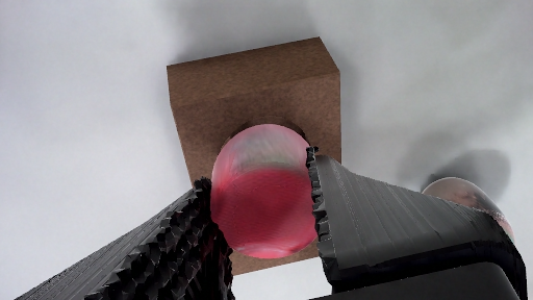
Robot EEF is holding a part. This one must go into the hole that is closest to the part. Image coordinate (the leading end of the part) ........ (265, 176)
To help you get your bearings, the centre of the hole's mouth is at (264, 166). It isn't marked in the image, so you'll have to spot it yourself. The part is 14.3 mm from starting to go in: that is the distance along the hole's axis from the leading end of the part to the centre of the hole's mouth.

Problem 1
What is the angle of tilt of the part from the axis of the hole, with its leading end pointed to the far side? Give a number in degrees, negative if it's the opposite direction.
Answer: -0.3
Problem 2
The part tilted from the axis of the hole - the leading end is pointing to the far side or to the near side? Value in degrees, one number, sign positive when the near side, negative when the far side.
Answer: 0.3
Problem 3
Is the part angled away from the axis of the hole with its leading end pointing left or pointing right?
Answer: right
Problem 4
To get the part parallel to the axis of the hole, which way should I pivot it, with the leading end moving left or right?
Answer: left
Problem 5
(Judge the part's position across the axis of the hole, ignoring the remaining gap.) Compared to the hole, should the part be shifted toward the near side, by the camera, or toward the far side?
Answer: Toward the far side, 9.4 mm.
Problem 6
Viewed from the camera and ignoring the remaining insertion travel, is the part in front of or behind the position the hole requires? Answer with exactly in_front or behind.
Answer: in_front
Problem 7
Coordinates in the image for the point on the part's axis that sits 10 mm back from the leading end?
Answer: (268, 204)
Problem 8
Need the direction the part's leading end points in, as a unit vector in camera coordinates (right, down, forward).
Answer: [-0.07, -0.65, 0.75]
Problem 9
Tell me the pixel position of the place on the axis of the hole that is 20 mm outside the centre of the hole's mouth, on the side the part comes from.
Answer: (278, 214)
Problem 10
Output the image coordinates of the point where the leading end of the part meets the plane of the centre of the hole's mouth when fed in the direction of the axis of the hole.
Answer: (255, 143)
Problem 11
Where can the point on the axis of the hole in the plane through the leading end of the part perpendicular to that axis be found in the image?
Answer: (274, 200)
